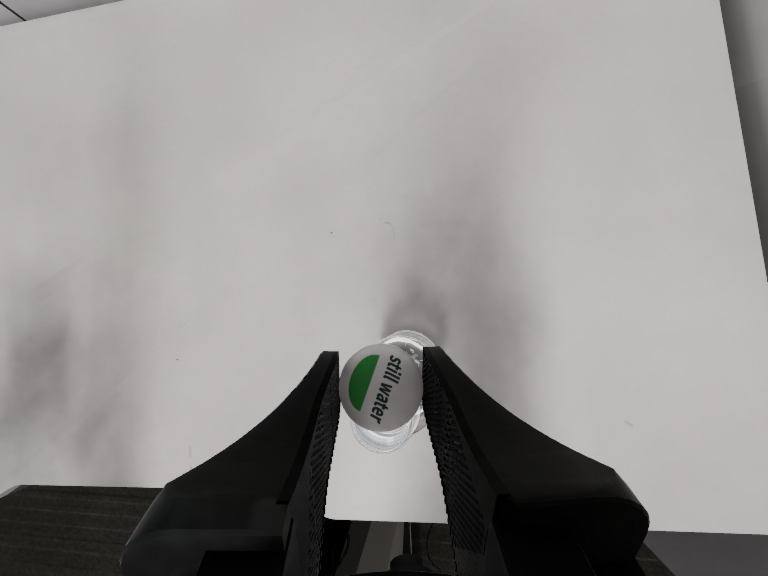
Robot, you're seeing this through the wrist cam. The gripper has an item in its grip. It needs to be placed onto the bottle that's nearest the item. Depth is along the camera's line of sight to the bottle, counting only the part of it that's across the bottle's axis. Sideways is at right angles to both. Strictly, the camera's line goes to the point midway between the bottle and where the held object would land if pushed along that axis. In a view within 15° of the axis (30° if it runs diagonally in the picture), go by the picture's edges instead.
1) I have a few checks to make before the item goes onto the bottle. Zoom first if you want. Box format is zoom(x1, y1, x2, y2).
zoom(230, 270, 500, 540)
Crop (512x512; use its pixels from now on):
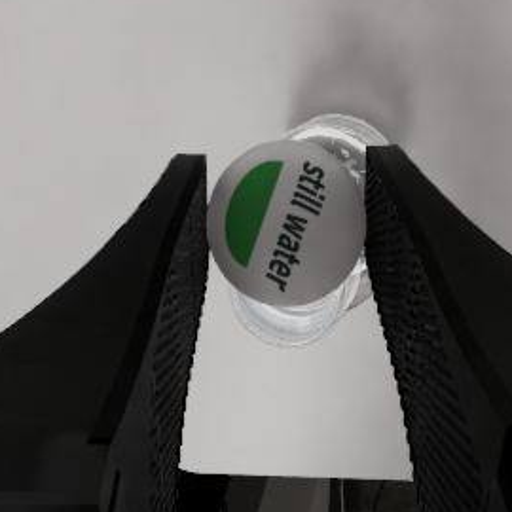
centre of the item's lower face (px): (286, 215)
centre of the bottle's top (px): (285, 288)
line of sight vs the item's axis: 6°
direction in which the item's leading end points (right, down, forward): [-0.01, 0.18, 0.98]
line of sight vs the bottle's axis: 20°
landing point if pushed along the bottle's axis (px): (291, 209)
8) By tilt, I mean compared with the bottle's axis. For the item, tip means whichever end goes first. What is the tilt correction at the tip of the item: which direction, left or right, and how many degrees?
Right, 5°
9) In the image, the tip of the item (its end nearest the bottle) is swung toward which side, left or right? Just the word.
left
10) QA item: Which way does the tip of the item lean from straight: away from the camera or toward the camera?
The tip leans 9° away from the camera.
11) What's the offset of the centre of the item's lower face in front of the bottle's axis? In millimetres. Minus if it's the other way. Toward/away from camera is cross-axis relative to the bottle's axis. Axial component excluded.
+15.4
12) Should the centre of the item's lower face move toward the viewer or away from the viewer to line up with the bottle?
away
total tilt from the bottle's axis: 10°
